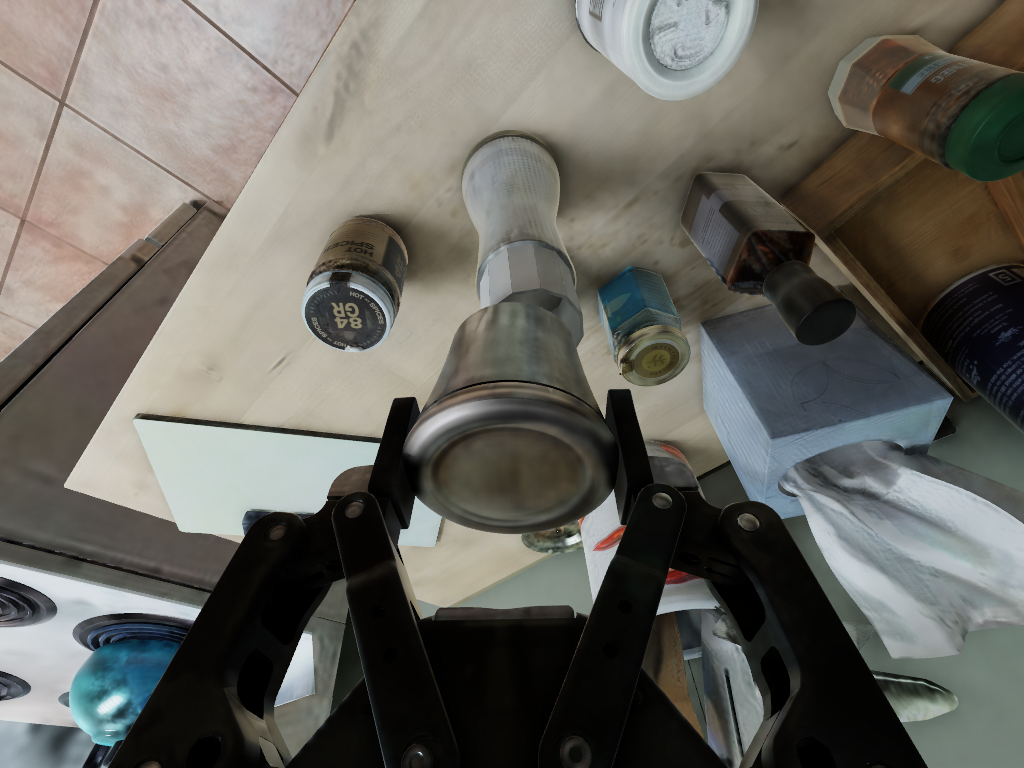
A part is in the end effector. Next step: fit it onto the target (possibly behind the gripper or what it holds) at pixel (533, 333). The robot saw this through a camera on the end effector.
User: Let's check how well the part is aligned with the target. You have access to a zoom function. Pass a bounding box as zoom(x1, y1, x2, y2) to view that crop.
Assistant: zoom(350, 250, 670, 570)
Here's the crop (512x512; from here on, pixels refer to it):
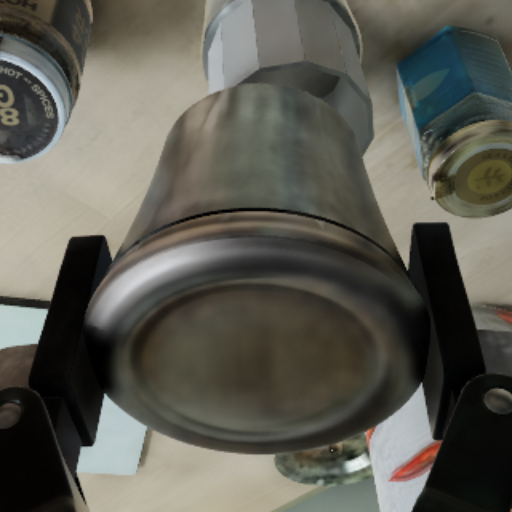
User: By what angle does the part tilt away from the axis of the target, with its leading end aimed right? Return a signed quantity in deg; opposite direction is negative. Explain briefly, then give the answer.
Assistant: Leading end at [261, 167]
50 mm back along its center line: [258, 323]
If it were straight, that would be at [277, 328]
The difference has a component of 18.3 px left
At about 5.1 px/mm, that's 18.3 / 5.1 = 3.6 mm
Its tail end leans asin(3.6 / 50) = 4° that way, so its leading end points right
Answer: 4
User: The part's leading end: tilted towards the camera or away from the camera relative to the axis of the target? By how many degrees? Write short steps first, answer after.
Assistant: If it were straight, the part would be seen about 39° from end-on
It's seen about 38° from end-on
Its tail end leans 39 - 38 = 1° towards the camera, so its leading end points away from the camera
Answer: 1° away
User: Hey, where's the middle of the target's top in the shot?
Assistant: [293, 133]
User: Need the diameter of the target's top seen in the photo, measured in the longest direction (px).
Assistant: 164
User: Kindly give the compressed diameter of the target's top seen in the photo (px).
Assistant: 131
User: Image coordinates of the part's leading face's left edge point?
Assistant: [164, 175]
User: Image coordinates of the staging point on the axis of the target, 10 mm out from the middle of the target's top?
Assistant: [296, 157]
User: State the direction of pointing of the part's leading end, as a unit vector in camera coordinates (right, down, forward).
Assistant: [0.02, -0.66, 0.75]
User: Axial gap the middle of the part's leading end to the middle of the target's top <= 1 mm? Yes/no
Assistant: no
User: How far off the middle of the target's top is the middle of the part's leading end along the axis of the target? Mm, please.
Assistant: 14.1 mm
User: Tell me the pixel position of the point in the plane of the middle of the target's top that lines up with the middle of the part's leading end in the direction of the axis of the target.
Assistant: [258, 132]
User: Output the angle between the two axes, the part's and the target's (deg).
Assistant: 5
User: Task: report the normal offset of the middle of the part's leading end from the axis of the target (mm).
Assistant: 9.0
